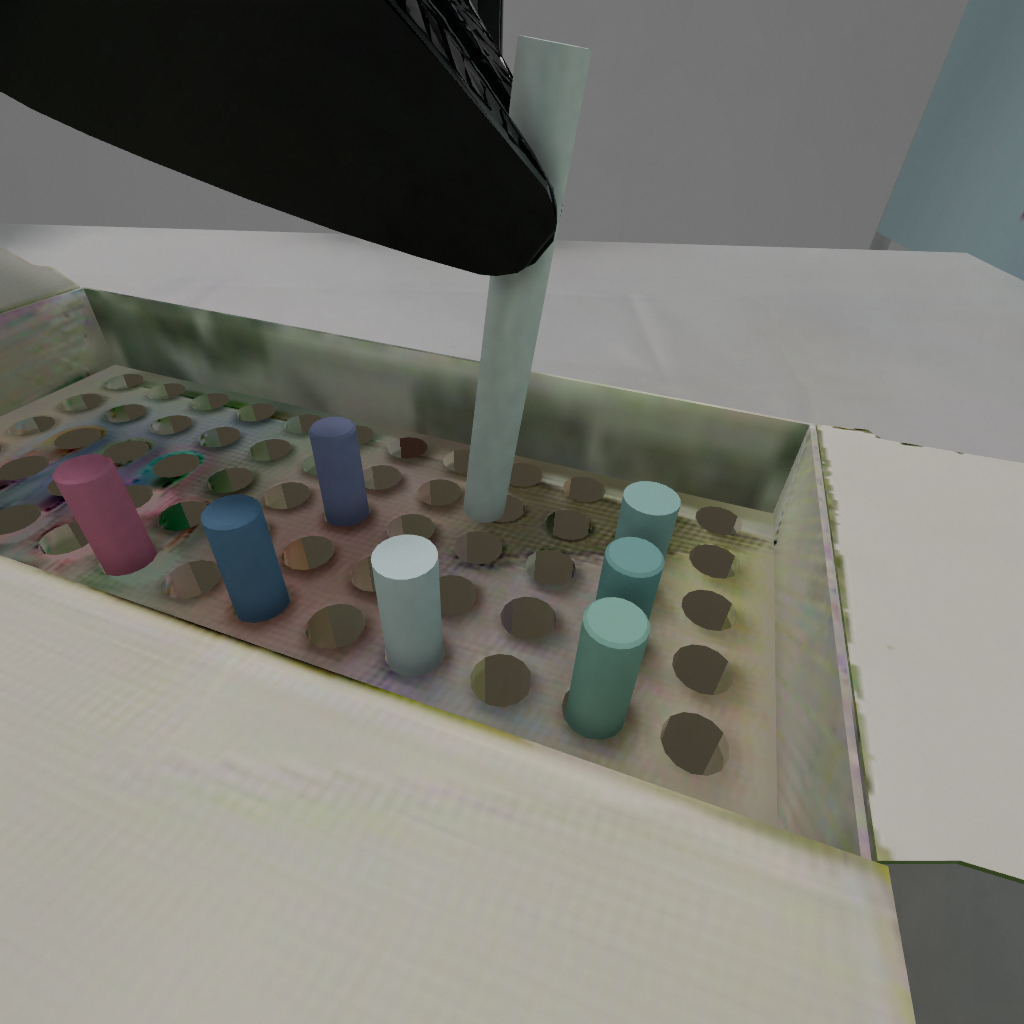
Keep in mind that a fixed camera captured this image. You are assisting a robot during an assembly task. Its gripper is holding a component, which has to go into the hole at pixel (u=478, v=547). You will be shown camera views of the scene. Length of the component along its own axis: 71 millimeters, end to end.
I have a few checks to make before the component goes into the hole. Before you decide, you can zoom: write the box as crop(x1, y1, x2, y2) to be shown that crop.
crop(310, 330, 610, 630)
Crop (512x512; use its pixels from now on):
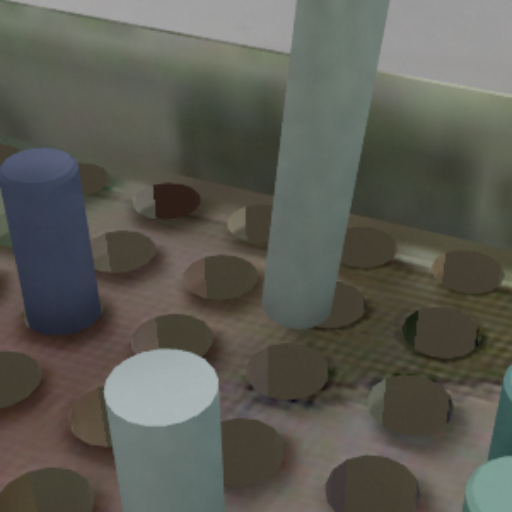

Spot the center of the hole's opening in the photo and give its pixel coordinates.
(287, 370)

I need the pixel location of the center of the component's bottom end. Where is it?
(296, 308)

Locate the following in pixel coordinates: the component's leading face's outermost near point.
(296, 331)

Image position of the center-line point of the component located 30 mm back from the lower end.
(333, 66)

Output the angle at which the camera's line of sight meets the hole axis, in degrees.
48°

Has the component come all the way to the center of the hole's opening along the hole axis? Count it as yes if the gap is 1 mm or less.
Yes

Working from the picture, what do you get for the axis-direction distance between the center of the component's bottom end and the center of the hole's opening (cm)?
0.08 cm

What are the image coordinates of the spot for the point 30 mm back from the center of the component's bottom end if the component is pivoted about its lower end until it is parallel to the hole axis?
(298, 58)

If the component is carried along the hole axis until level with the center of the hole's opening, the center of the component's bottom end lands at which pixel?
(296, 313)

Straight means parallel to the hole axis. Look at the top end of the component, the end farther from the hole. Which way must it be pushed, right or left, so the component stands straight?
Left

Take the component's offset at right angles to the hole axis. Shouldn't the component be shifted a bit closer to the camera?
Yes

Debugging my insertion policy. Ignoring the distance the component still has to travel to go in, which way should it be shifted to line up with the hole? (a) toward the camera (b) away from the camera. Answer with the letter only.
a

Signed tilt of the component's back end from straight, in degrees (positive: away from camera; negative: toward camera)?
-2°

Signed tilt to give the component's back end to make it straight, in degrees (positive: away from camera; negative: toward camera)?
+2°
